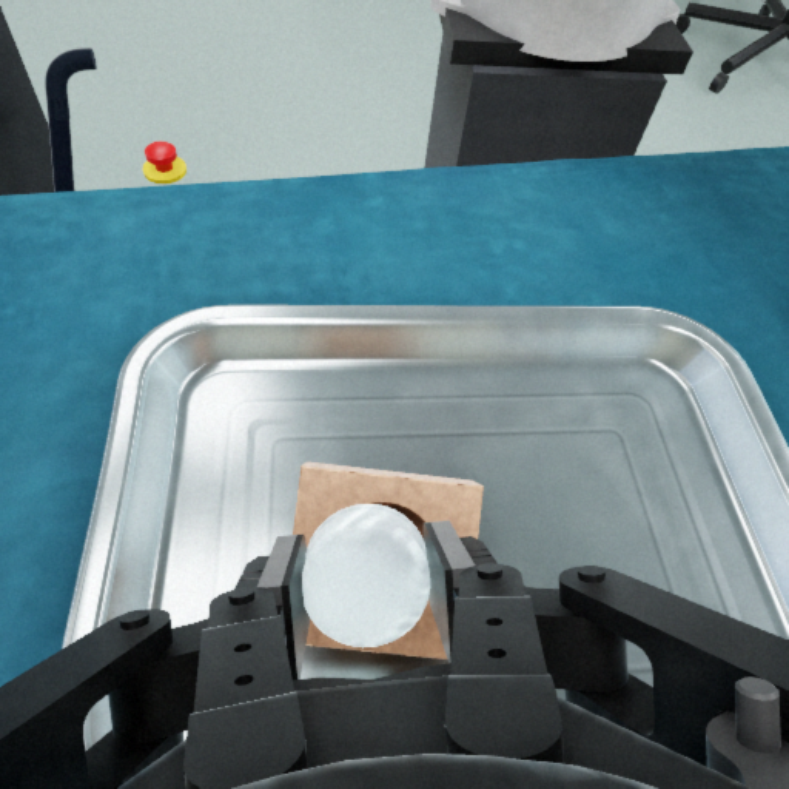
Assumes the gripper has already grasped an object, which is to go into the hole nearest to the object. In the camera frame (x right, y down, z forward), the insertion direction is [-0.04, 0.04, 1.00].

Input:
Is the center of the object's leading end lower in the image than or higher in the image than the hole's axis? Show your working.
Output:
Leading end at (366, 561), hole at (380, 562)
Gap along the axis ≈ 24.4 mm
Pushed straight in, it lands at (366, 543)
Its miss has a component of 18.8 px toward the top of the picture
Scale that way ≈ 3.33 px/mm
Offset = 18.8 / 3.33 = 5.6 mm
So: higher
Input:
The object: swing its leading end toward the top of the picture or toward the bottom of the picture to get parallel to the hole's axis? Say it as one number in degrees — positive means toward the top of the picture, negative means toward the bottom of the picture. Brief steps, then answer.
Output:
Leading end at (366, 561)
10 mm back along its center line: (367, 576)
If it were straight, that would be at (366, 570)
The difference has a component of 5.7 px toward the bottom of the picture
At about 4.06 px/mm, that's 5.7 / 4.06 = 1.4 mm
Its rear end leans asin(1.4 / 10) = 8° that way, so its leading end points toward the top of the picture
So: -8
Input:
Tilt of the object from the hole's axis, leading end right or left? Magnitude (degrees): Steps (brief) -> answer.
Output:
Leading end at (366, 561)
10 mm back along its center line: (367, 576)
If it were straight, that would be at (366, 570)
The difference has a component of 1.2 px right
At about 4.02 px/mm, that's 1.2 / 4.02 = 0.3 mm
Its rear end leans asin(0.3 / 10) = 2° that way, so its leading end points left
So: left, 2 degrees
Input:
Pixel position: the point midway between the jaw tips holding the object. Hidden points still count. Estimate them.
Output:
(367, 573)
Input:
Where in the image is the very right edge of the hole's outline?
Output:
(440, 562)
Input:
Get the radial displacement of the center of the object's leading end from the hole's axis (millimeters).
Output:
7.0 mm
